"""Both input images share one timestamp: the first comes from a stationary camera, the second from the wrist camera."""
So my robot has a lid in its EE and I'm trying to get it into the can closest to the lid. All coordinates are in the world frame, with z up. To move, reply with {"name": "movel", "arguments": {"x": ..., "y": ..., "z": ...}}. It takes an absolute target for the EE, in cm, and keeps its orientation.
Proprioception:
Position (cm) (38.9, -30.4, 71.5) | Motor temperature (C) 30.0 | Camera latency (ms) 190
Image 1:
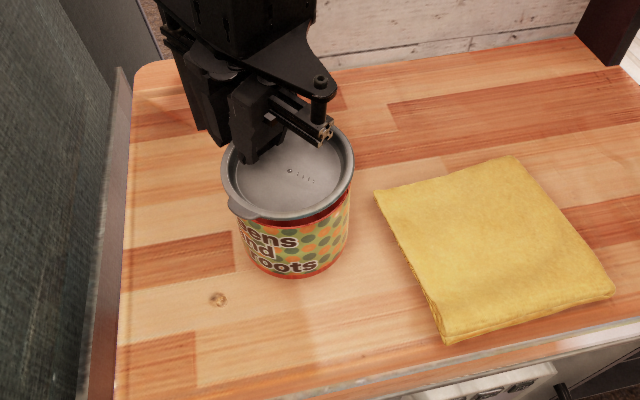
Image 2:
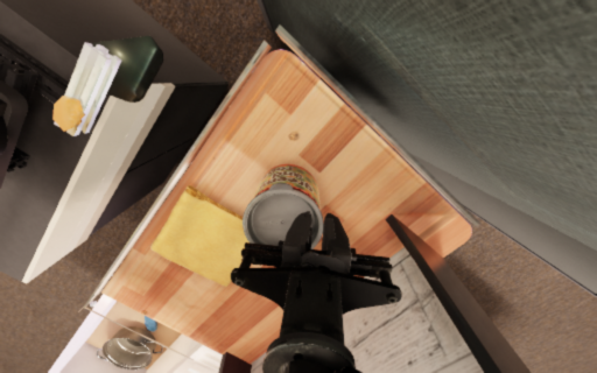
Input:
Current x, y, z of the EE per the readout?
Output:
(38.9, -30.4, 71.5)
